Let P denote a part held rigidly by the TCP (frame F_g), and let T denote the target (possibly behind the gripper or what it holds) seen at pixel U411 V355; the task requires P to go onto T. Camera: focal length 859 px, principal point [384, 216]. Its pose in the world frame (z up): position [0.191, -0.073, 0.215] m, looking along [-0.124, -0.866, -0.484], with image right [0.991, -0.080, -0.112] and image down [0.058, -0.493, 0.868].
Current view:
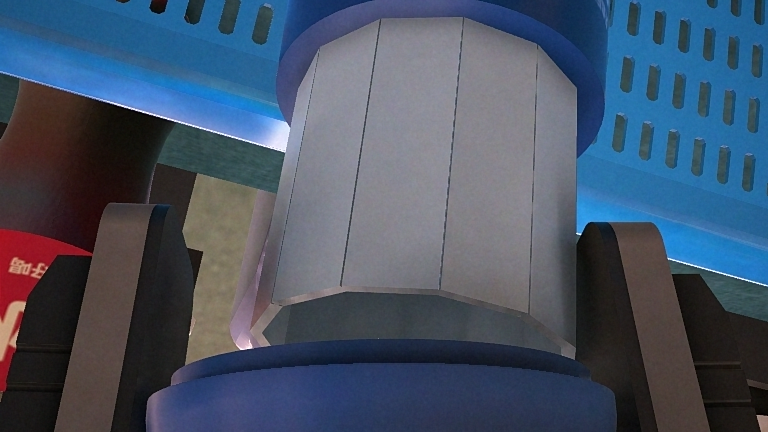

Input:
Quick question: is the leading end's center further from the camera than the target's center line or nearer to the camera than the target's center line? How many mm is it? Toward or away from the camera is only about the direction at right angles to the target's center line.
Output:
Nearer, 13.9 mm
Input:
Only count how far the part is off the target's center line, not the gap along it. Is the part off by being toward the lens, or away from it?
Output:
Toward the lens, 13.9 mm.
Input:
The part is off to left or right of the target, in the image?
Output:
Left
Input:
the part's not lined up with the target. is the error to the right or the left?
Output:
to the left
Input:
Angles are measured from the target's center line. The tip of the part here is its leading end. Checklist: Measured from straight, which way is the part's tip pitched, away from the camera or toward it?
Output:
The tip is pitched 8° toward the camera.
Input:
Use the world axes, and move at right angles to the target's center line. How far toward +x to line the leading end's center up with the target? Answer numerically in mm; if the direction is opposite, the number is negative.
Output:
+1.6
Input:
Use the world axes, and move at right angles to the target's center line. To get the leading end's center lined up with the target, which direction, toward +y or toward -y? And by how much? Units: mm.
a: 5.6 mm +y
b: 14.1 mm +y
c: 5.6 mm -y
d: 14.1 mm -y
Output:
d
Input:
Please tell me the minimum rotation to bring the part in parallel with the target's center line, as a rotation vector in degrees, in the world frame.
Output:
[-9, -6, 0]
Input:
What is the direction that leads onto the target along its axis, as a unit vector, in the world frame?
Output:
[0.00, 0.00, -1.00]
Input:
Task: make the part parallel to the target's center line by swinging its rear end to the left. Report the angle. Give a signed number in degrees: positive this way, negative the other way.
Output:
+7
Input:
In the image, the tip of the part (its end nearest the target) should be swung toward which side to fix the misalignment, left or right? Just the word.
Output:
right
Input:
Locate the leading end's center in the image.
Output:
[381, 385]
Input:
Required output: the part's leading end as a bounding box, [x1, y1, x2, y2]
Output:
[171, 339, 589, 414]
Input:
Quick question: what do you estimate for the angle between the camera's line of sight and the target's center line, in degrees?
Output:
70 degrees
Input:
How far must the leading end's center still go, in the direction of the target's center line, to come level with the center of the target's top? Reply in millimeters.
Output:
8.5 mm
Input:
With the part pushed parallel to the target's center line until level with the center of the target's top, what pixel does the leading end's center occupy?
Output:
[390, 307]
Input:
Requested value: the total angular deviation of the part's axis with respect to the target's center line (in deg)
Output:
11 degrees
